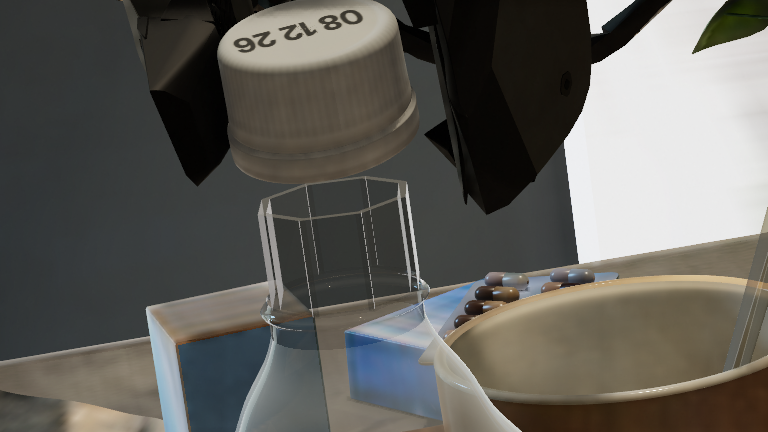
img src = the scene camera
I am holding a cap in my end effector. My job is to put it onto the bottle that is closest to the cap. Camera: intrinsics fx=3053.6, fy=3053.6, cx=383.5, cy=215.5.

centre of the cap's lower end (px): (326, 143)
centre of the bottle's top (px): (332, 197)
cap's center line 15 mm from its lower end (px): (311, 62)
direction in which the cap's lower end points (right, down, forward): [0.16, 0.89, 0.44]
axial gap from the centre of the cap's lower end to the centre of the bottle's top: 9.1 mm
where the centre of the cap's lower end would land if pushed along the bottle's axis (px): (334, 195)
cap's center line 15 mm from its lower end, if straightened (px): (314, 56)
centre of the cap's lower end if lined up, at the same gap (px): (325, 145)

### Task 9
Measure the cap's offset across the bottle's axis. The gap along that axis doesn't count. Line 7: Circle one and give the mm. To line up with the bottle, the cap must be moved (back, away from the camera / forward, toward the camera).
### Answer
Forward, toward the camera, 1.6 mm

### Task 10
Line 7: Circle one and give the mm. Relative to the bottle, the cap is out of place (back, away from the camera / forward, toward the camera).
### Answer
Back, away from the camera, 1.6 mm

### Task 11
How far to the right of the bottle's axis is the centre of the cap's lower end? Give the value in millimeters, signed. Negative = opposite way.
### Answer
+0.3

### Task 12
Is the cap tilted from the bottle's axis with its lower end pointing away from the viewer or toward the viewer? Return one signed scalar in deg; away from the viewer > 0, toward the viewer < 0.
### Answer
+11

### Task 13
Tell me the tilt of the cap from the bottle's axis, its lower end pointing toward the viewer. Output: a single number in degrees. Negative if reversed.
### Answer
-11
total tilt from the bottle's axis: 11°
